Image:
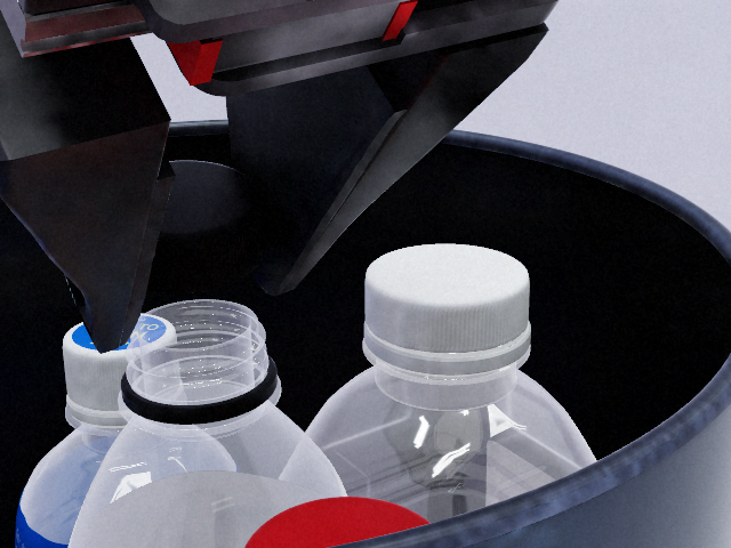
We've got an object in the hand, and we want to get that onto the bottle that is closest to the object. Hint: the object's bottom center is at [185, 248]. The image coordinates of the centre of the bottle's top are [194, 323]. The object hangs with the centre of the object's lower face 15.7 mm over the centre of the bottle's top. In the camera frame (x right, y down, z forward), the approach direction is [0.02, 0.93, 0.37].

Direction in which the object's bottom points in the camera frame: [-0.05, 0.83, 0.56]
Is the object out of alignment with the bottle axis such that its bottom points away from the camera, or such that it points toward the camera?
Away
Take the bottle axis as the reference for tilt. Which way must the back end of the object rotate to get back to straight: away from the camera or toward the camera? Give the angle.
Away from the camera, 13°
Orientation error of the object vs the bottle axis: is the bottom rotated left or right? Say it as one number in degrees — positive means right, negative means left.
-1
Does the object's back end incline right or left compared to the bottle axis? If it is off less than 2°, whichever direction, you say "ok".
ok
